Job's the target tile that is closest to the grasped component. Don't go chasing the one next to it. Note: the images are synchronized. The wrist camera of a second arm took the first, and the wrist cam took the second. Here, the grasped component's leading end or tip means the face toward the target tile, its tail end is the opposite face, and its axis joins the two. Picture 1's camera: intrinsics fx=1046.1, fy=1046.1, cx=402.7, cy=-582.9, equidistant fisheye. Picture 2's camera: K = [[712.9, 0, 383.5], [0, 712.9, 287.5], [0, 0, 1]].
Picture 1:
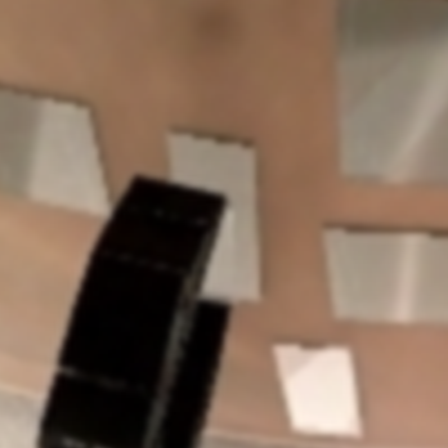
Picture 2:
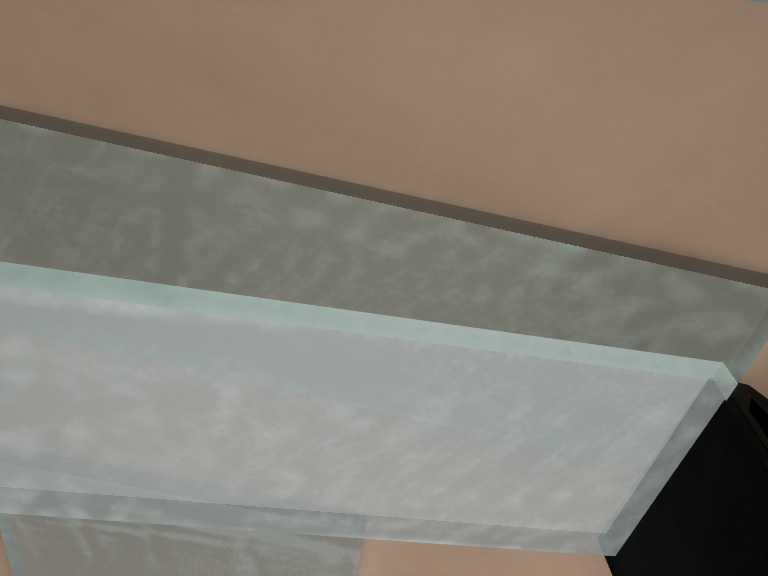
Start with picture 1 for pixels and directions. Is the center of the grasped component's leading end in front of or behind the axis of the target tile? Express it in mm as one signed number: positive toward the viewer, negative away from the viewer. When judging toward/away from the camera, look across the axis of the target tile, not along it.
0.2

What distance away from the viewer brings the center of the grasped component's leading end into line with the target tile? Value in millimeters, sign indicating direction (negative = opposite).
0.2

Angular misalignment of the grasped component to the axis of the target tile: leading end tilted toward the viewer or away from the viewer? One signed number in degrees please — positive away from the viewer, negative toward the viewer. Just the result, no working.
-12.3

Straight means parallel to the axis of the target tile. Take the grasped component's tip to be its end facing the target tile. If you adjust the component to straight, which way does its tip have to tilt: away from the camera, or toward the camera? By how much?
Away from the camera, 12.3 degrees

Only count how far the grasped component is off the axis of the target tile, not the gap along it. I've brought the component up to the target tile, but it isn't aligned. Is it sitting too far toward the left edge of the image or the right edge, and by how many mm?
The left edge, 4.3 mm

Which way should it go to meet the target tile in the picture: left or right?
Right

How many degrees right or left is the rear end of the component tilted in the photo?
4.9° right.

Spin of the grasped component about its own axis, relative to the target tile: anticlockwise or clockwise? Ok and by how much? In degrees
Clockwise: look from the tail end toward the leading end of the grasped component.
Clockwise, 3.7°

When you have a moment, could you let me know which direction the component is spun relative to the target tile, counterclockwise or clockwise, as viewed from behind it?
Clockwise
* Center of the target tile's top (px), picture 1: [216, 224]
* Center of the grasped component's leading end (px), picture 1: [194, 245]
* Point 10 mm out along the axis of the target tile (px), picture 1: [208, 245]
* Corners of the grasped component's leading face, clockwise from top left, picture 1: [142, 182], [234, 200], [238, 297], [160, 282]
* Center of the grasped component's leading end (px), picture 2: [300, 416]
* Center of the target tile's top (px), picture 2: [341, 309]
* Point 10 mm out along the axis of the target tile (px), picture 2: [323, 371]
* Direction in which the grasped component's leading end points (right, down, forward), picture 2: [-0.10, -0.58, 0.81]
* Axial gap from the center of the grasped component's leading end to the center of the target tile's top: 12.4 mm
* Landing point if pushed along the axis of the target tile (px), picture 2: [325, 336]
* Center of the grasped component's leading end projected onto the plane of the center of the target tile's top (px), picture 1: [203, 220]

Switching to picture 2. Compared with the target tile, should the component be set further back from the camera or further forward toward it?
Further forward

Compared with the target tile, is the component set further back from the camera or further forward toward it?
Further back
